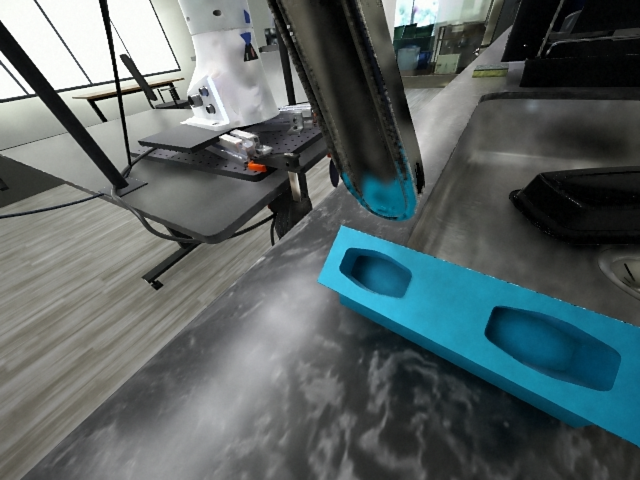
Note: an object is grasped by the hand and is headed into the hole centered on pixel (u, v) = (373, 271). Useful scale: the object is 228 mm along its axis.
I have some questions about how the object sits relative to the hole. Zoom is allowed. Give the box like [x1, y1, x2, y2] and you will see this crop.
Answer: [190, 30, 510, 350]
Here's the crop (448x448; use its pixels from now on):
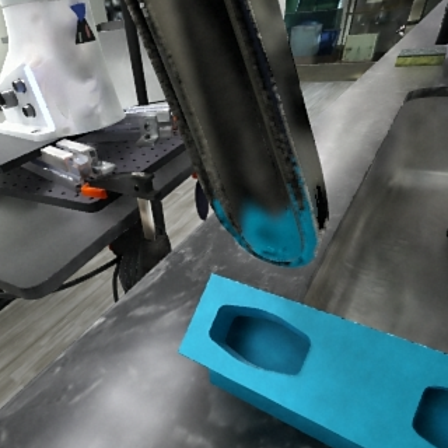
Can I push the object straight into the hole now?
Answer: No. Tilt the object's tail end 4 degrees down in the image, pivoting on its leading end. Shift the object 0.92 cm left and 1.80 cm down in the image. Then slide it straight in.
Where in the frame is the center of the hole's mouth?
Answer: [256, 337]
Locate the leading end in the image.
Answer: [281, 254]
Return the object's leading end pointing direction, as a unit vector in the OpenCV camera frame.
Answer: [0.42, 0.31, 0.85]
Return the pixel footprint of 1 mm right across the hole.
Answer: 3.7
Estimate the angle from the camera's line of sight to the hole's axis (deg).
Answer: 12 degrees
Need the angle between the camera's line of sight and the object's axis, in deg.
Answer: 26 degrees
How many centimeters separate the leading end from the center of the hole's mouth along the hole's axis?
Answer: Hard to tell when looking along the axis: roughly 0.40 to 1.50 cm. A look from the side would settle it.
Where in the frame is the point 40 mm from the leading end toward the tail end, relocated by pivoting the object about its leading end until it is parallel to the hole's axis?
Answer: [246, 135]
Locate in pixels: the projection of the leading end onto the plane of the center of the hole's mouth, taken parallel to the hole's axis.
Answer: [286, 270]
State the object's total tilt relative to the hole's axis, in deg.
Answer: 4 degrees
